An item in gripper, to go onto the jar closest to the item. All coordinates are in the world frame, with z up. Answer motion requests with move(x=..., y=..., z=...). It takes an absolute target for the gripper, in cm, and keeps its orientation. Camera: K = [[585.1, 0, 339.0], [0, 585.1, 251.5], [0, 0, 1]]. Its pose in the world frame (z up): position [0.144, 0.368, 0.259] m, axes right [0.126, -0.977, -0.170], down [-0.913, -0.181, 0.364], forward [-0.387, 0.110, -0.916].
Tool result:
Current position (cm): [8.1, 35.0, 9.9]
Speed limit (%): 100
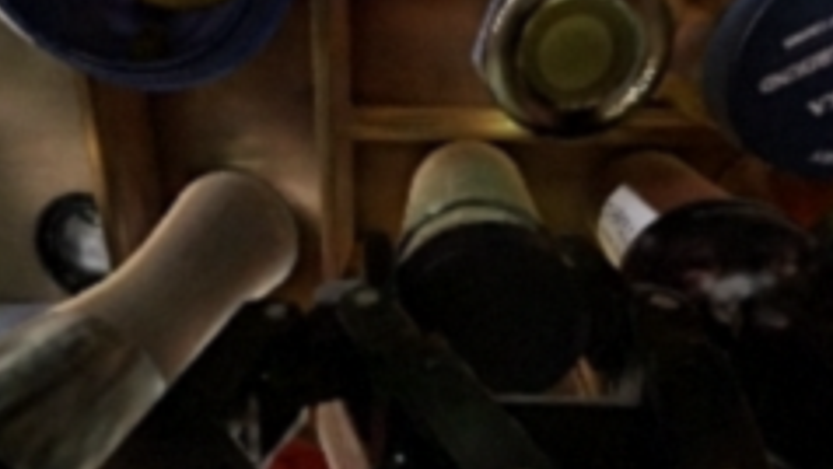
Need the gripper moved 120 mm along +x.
move(x=20.1, y=35.0, z=9.9)

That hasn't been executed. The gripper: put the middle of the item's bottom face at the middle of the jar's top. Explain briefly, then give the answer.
Now at [8.1, 35.0, 9.9]
Move by [0.0, 0.1, -0.8]
x: 8.1 + 0.0 = 8.1
y: 35.0 + 0.1 = 35.1
z: 9.9 - 0.8 = 9.1
Answer: move(x=8.1, y=35.1, z=9.1)
